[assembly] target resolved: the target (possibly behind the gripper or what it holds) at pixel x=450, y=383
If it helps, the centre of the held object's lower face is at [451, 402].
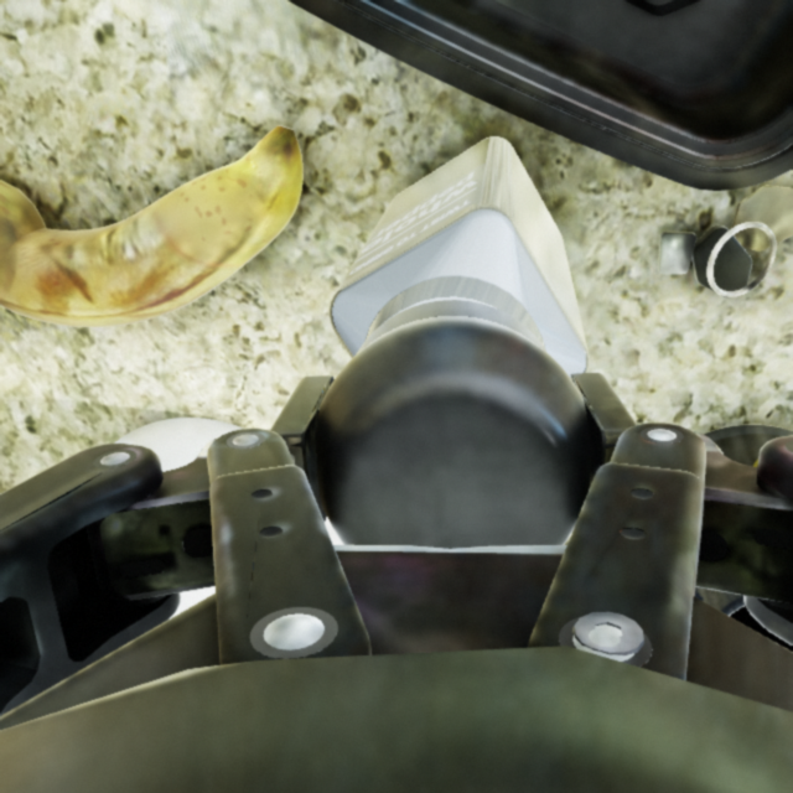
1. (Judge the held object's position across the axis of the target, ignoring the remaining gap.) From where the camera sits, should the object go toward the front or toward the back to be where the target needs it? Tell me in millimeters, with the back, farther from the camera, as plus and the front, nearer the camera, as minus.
-1.7 mm
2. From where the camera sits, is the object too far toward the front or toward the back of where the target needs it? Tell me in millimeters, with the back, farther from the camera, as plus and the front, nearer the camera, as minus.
+1.7 mm
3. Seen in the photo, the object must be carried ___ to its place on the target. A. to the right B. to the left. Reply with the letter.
B
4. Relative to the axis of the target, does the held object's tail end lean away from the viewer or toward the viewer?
toward
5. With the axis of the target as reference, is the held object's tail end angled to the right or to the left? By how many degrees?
4 degrees right
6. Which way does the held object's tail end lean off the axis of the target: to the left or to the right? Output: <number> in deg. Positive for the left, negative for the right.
-4
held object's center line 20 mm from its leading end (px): [451, 441]
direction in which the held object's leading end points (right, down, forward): [0.06, -0.38, 0.92]
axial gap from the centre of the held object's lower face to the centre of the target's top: 5.7 mm
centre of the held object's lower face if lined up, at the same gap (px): [448, 395]
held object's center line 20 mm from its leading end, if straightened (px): [444, 449]
